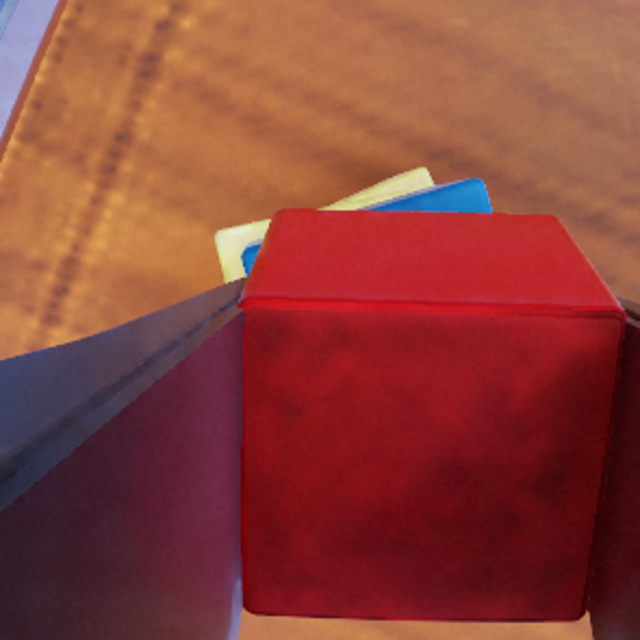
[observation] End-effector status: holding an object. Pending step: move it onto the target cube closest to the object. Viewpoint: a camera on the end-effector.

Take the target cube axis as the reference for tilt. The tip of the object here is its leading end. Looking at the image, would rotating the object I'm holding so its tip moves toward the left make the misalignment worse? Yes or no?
No
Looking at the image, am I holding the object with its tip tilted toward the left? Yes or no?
No
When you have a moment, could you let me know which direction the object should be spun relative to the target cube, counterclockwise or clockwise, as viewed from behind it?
Counterclockwise
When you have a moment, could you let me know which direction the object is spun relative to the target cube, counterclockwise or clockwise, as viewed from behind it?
Clockwise
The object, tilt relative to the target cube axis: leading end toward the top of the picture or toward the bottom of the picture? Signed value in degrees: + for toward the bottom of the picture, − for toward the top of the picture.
-15
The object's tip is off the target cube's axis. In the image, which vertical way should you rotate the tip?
Down
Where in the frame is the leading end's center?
x=411, y=344
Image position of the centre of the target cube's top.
x=399, y=335
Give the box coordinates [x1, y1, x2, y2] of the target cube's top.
[236, 173, 553, 495]
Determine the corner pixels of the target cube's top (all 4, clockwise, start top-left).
x=236, y=250, x=482, y=173, x=553, y=414, x=317, y=495
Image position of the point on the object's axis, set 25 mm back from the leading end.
x=423, y=457
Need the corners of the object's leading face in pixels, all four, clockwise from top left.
x=271, y=203, x=564, y=214, x=539, y=466, x=272, y=460
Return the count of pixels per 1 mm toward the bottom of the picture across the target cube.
8.8
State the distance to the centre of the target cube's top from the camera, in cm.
11.3 cm
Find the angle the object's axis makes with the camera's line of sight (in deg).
22°
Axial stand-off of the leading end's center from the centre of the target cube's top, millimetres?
Hard to tell when looking along the axis: roughly 0 to 9 mm. A look from the side would help.
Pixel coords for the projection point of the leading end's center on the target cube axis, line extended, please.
x=408, y=342
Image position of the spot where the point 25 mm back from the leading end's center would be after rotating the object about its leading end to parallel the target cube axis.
x=457, y=381
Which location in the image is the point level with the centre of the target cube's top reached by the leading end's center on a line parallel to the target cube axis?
x=402, y=336
